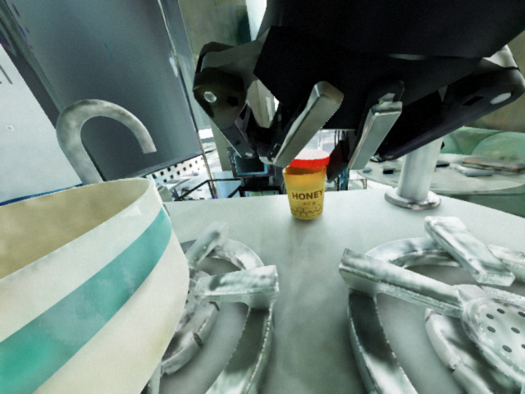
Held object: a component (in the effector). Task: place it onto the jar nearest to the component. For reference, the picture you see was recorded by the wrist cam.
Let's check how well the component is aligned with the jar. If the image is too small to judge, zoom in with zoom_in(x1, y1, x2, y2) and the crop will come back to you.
zoom_in(240, 130, 340, 230)
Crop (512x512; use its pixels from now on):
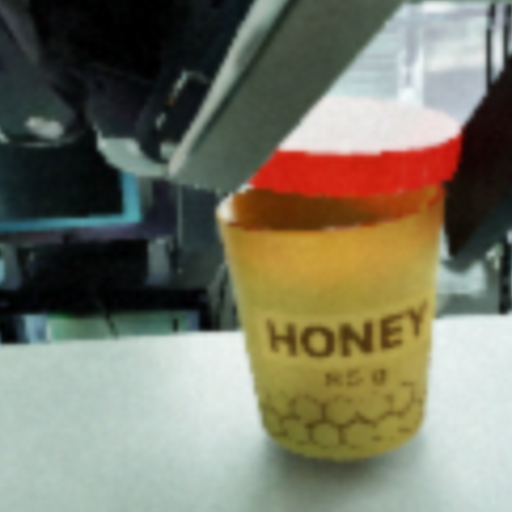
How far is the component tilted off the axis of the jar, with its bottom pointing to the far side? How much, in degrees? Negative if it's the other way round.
1
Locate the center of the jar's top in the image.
(326, 195)
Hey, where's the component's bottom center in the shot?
(325, 159)
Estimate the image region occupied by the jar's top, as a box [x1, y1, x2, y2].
[215, 165, 445, 232]
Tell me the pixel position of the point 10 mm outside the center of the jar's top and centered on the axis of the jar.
(324, 147)
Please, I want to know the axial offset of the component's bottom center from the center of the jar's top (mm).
7.7
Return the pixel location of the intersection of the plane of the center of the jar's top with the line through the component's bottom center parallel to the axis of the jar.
(327, 196)
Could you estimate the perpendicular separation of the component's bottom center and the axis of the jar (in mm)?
0.2
